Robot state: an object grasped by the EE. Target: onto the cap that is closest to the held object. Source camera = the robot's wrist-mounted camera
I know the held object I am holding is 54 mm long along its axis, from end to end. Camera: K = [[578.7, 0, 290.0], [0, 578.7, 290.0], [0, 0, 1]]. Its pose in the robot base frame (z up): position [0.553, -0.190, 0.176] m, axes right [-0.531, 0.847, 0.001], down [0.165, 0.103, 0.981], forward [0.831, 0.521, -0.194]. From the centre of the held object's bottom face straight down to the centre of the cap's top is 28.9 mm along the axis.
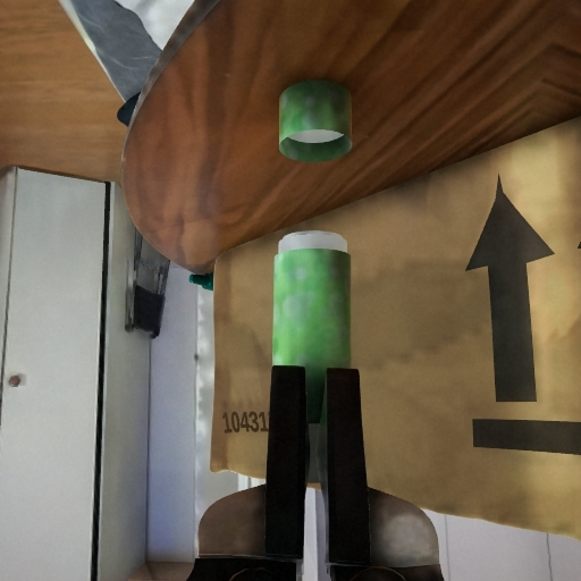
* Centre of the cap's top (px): (315, 129)
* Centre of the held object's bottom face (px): (312, 238)
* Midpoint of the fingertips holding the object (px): (312, 385)
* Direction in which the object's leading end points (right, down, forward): [0.01, -0.98, 0.17]
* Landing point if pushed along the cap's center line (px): (311, 125)
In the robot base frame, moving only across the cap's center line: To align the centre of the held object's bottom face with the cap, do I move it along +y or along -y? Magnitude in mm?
+y, 2 mm
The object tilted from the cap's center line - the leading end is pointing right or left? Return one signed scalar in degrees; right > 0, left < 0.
0.4
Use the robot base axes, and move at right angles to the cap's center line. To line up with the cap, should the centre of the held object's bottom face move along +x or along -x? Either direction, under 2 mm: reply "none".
none
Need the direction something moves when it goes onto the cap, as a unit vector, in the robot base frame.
[0.00, 0.00, -1.00]
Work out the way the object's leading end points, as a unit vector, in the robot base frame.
[-0.02, 0.00, -1.00]
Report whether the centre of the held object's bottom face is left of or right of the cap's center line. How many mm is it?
Left, 1 mm
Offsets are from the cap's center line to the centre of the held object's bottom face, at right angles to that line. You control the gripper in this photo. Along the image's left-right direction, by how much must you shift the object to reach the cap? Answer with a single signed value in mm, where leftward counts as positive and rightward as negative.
-1 mm
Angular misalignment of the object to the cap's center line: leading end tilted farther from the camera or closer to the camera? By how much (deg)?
Closer, 1.1°
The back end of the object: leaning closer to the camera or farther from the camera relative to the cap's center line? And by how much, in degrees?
Farther, 1.1°
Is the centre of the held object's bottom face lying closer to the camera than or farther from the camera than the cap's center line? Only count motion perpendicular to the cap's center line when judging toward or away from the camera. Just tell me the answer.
Closer
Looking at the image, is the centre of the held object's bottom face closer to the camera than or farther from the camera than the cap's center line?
Closer
